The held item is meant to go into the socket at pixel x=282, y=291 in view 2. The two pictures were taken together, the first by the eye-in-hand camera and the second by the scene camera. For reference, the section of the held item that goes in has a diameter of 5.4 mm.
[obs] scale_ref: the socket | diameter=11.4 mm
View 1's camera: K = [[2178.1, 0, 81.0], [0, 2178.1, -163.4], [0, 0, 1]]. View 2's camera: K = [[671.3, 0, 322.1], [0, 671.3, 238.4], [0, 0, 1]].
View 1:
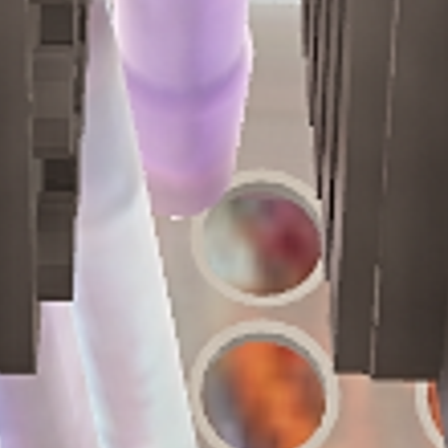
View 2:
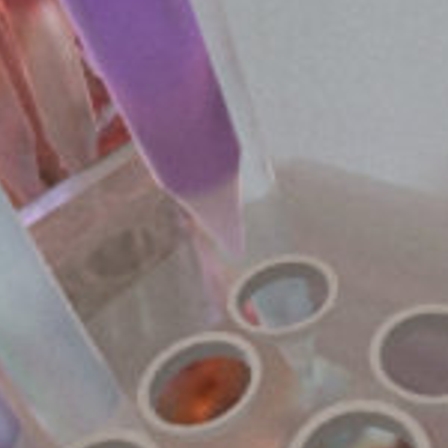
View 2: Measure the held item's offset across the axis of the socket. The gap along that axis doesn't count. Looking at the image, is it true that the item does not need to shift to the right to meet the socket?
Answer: No
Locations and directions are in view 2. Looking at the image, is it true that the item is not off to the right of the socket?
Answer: Yes
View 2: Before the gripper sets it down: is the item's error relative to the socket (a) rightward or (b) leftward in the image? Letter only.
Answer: b
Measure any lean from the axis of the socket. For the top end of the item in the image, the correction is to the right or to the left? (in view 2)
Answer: right
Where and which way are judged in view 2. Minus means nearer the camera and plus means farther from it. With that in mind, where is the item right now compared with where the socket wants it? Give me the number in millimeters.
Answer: +7.6 mm
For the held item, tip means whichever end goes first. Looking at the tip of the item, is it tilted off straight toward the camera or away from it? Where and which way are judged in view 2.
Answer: Away
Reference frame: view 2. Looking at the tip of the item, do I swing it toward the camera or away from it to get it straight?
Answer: Toward
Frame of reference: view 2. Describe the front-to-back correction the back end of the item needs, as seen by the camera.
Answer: Leaning away from the camera
